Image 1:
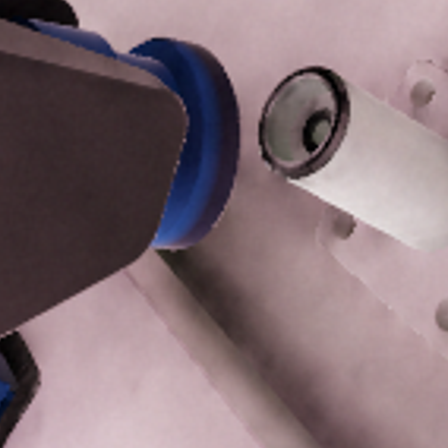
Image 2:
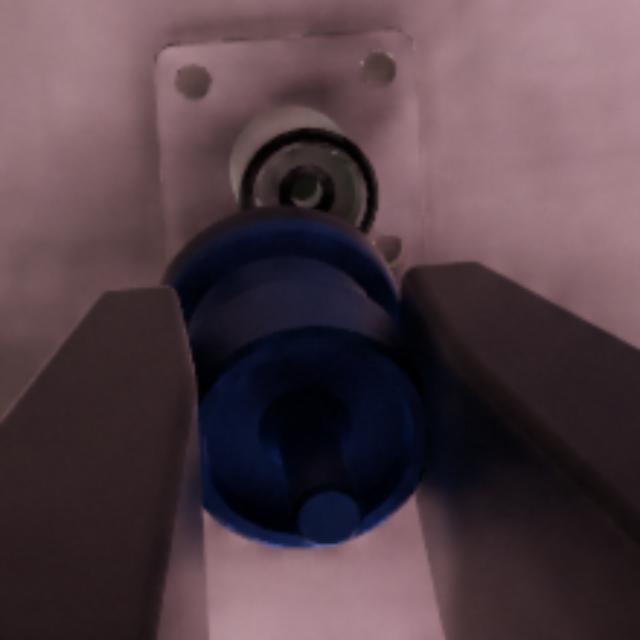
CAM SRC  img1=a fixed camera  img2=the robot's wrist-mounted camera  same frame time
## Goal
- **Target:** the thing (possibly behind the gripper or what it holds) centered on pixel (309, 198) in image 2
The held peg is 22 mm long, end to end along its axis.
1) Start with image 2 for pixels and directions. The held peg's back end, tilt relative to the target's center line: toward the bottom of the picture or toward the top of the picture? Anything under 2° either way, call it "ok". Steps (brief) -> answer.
Leading end at (274, 315)
20 mm back along its center line: (322, 495)
If it were straight, that would be at (302, 396)
The difference has a component of 102.5 px toward the bottom of the picture
At about 19.9 px/mm, that's 102.5 / 19.9 = 5.2 mm
Its back end leans asin(5.2 / 20) = 15° that way, so its leading end points toward the top of the picture
Answer: down
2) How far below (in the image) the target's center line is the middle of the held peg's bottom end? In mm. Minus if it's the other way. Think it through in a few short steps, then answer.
Leading end at (274, 315), target at (309, 198)
Gap along the axis ≈ 5.3 mm
Pushed straight on, it lands at (268, 298)
Its miss has a component of 100.1 px toward the bottom of the picture
Scale that way ≈ 16.39 px/mm
Offset = 100.1 / 16.39 = 6.1 mm
Answer: 6.1
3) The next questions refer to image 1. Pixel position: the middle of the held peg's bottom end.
(183, 143)
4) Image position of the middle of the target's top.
(298, 118)
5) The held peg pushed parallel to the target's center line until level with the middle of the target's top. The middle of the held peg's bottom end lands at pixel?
(235, 171)
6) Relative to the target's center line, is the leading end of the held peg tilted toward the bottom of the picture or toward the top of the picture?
up
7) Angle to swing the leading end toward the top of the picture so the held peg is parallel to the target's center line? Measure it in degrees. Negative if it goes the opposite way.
-15
